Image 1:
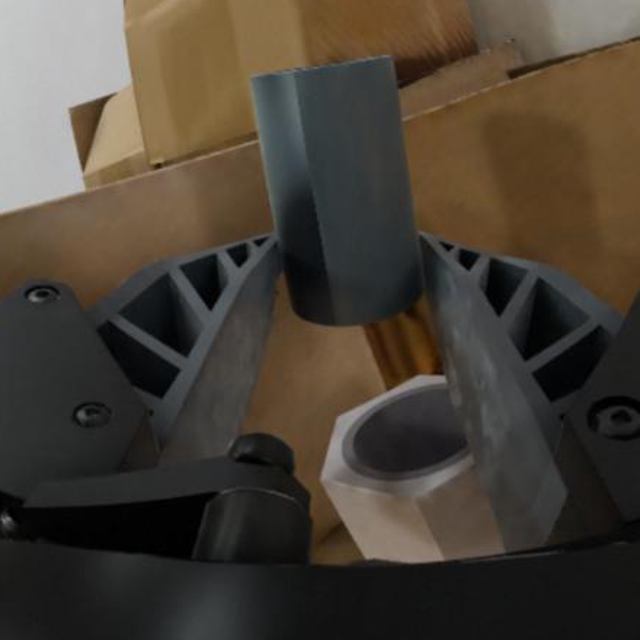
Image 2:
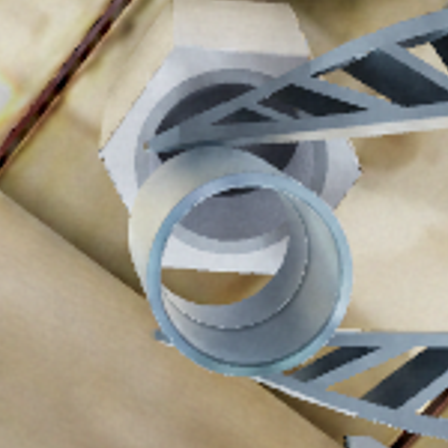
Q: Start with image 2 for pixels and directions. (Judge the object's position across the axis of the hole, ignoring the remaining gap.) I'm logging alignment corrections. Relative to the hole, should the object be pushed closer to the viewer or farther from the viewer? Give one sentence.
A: It should be pushed closer to the viewer.
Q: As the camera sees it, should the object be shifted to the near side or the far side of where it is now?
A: the near side
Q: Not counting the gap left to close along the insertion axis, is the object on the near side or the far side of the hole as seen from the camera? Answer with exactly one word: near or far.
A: far
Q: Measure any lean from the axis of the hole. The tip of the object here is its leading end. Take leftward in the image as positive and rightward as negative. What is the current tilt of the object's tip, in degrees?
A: 5°
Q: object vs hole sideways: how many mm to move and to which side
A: 4 mm, right
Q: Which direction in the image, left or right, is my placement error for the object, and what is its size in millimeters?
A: Left, 4 mm
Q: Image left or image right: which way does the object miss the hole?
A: Image left
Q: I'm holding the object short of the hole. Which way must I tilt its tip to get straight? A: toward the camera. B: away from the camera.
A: A
